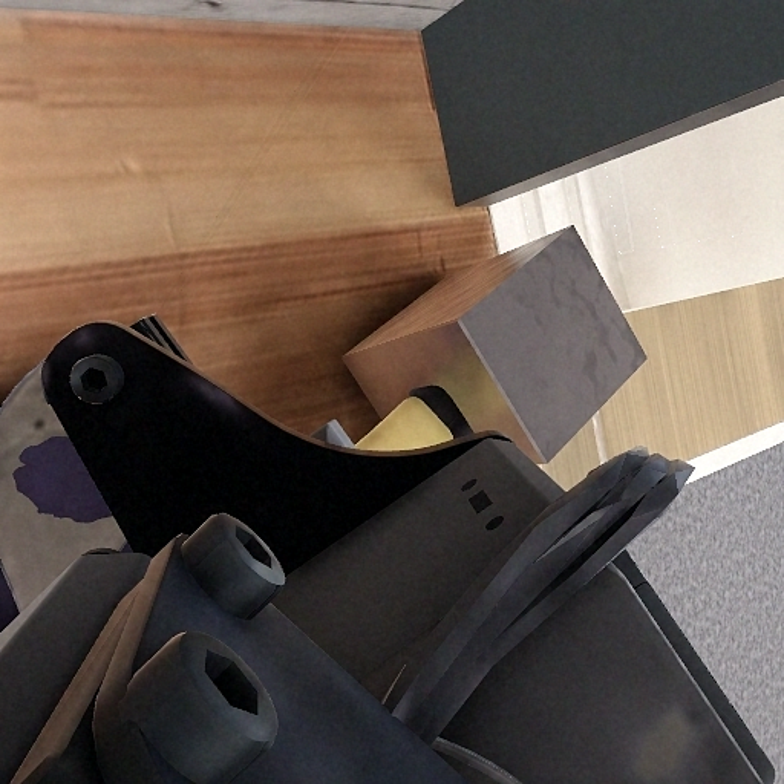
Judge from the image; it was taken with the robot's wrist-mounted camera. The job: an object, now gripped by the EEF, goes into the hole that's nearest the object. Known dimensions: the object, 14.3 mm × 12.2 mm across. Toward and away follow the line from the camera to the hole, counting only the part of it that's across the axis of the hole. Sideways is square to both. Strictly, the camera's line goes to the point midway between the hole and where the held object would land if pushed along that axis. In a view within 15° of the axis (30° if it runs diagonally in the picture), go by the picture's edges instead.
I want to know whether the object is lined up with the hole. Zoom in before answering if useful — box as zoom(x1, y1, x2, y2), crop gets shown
zoom(390, 340, 550, 500)
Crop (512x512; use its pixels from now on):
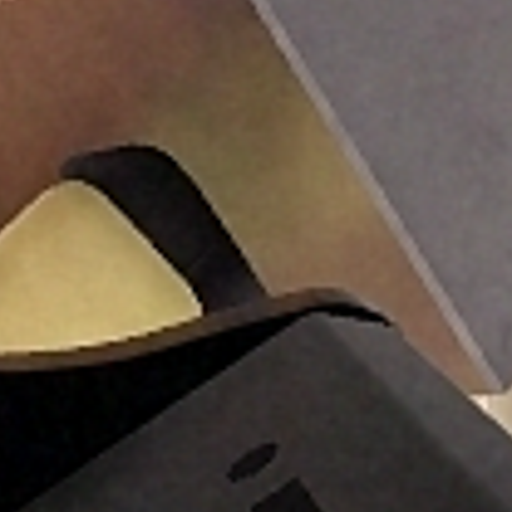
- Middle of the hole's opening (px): [168, 247]
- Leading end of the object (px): [126, 259]
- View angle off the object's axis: 61°
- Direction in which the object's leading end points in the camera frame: [0.67, -0.56, 0.48]
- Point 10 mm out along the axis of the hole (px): [73, 331]
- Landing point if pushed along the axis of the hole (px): [161, 227]

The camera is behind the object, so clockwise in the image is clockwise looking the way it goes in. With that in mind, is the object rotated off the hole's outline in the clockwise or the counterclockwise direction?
It's rotated off in the counterclockwise direction.

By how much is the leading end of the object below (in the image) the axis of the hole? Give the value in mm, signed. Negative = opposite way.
-1.3

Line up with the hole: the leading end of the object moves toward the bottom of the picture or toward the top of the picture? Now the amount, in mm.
Down, 1.3 mm

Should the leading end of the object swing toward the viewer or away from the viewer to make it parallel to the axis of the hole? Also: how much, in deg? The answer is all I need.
Away, 1°
